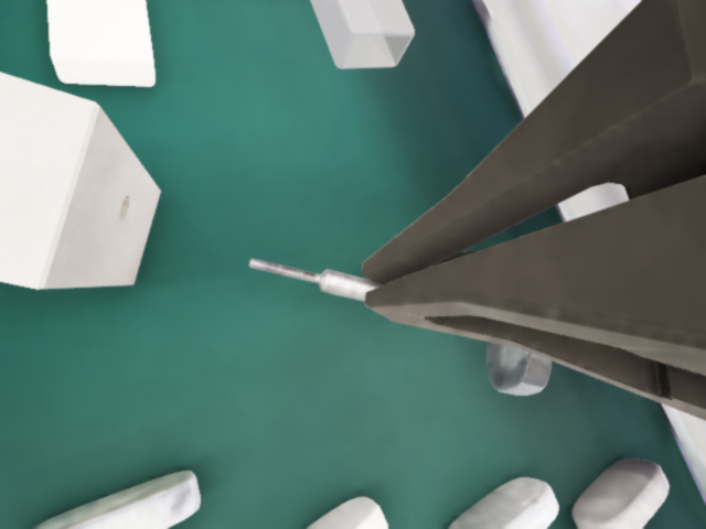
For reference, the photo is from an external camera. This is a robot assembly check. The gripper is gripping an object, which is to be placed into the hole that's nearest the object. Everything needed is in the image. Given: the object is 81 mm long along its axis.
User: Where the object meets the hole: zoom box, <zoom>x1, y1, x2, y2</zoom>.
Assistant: <zoom>0, 60, 400, 460</zoom>
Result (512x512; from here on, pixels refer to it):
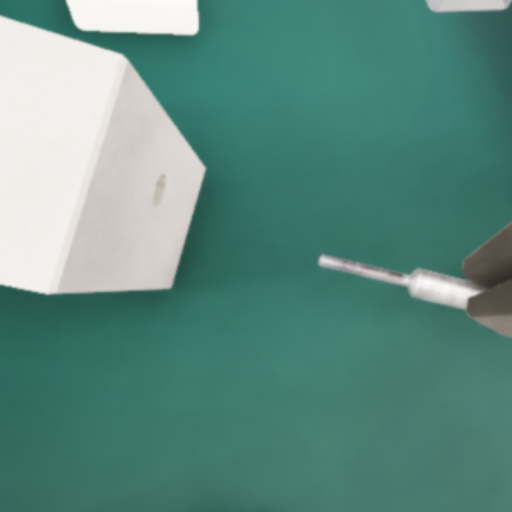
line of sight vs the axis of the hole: 77°
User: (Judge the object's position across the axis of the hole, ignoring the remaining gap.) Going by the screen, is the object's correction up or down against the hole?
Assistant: The correction is up on the screen.
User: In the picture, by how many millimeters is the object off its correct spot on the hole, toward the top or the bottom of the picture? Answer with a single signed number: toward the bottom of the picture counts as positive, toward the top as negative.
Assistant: +5 mm
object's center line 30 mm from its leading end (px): (465, 294)
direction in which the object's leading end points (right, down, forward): [-0.94, -0.24, -0.24]
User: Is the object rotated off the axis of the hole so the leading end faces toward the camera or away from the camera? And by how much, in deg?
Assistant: away, 1°
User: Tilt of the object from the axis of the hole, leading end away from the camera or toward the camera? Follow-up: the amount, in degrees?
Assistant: away, 1°
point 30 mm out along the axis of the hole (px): (326, 234)
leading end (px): (318, 259)
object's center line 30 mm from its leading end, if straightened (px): (464, 295)
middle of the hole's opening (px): (159, 190)
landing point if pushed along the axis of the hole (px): (152, 217)
